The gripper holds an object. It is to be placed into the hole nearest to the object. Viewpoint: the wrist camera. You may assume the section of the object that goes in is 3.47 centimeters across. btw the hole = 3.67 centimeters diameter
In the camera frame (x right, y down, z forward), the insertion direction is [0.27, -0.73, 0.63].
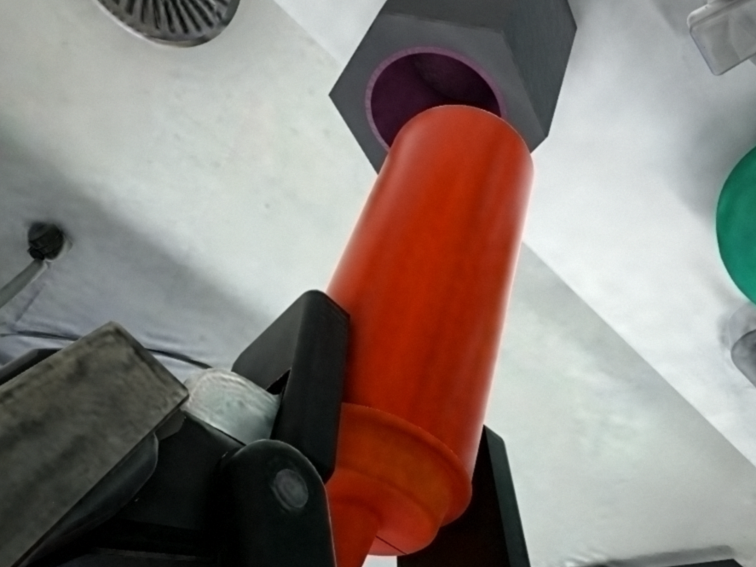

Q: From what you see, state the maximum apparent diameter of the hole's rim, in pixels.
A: 136
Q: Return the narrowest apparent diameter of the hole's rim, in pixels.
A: 113
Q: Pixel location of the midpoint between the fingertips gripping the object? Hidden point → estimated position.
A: (375, 394)
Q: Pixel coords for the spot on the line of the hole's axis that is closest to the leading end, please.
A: (406, 178)
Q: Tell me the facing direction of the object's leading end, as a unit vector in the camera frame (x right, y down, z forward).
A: [0.22, -0.70, 0.68]
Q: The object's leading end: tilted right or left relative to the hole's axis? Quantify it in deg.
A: 2° left
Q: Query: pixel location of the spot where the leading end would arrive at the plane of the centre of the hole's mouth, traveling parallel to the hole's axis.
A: (485, 106)
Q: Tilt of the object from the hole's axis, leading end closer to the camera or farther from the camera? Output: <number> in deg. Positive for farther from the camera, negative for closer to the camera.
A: 3
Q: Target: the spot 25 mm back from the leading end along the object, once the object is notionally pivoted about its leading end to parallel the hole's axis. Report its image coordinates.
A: (434, 238)
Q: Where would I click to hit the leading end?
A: (461, 169)
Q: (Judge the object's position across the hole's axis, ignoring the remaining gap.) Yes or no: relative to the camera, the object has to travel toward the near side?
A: No
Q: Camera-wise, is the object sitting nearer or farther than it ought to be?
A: nearer
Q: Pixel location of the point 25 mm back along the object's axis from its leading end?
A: (440, 235)
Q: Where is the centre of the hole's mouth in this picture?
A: (434, 116)
